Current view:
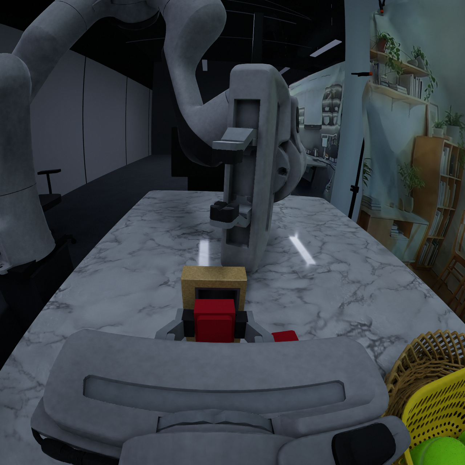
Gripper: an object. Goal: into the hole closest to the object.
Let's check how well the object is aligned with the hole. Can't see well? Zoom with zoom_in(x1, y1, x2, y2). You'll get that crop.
zoom_in(170, 270, 270, 370)
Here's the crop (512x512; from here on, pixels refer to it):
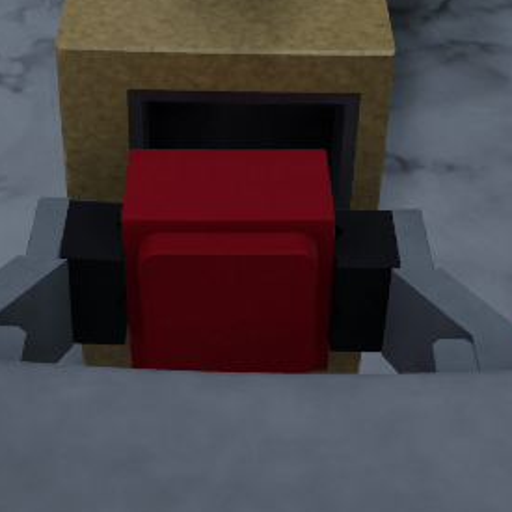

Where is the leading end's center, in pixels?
(228, 226)

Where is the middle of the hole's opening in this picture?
(241, 179)

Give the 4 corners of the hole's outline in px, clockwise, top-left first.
(141, 100), (345, 104), (333, 248), (147, 246)

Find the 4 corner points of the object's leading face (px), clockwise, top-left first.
(129, 147), (326, 148), (320, 296), (138, 296)

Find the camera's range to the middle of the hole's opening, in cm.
22.0 cm

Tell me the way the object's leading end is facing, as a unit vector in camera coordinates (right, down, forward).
[-0.07, -0.31, 0.95]

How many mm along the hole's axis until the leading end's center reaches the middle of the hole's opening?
12 mm

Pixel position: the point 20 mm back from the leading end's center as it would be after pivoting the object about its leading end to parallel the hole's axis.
(229, 313)

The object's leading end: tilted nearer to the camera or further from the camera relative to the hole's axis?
Further

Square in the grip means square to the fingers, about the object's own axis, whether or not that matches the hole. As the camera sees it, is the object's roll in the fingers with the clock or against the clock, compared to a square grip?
against the clock

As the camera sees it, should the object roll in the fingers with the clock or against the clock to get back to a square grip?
with the clock

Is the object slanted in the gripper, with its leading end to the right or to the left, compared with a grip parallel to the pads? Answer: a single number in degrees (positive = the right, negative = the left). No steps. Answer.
-1
